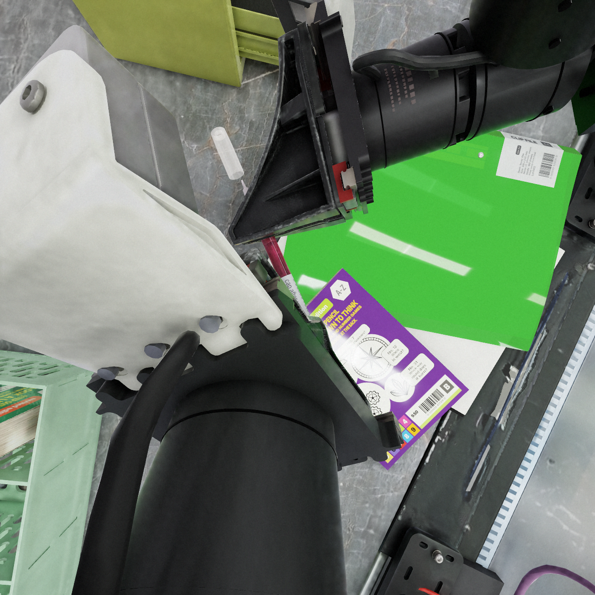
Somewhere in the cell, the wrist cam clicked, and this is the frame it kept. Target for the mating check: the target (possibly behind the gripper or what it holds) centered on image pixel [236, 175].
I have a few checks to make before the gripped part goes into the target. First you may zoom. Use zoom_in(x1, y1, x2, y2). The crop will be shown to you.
zoom_in(170, 130, 270, 230)
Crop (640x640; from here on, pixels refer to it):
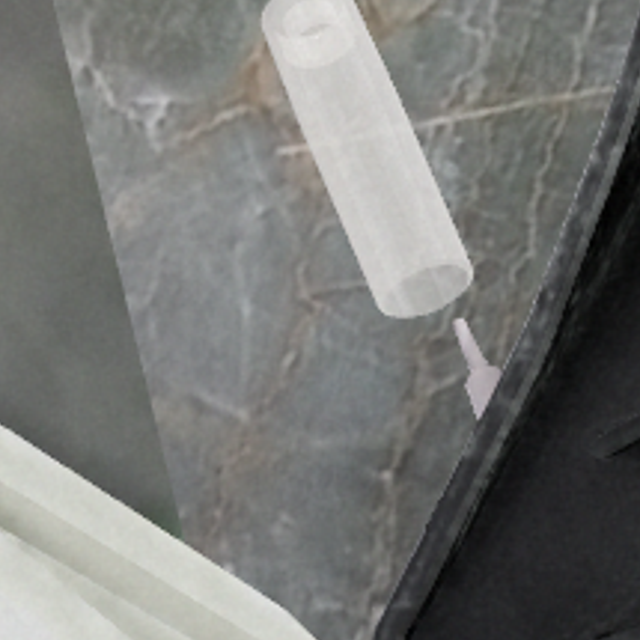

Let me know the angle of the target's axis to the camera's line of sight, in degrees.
65°

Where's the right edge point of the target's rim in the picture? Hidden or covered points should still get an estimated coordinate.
(468, 273)

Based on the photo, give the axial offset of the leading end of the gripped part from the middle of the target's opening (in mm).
4.1 mm

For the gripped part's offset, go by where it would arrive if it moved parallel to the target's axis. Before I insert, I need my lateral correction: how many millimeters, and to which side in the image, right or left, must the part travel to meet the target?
1.9 mm, left

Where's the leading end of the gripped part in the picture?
(458, 321)

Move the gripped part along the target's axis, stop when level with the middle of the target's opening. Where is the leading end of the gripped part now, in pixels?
(443, 288)

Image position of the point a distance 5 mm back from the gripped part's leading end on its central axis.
(476, 361)

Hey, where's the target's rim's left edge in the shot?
(385, 308)

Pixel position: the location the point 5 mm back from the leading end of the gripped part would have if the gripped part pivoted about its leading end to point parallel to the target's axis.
(476, 362)

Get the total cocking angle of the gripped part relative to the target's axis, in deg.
1°
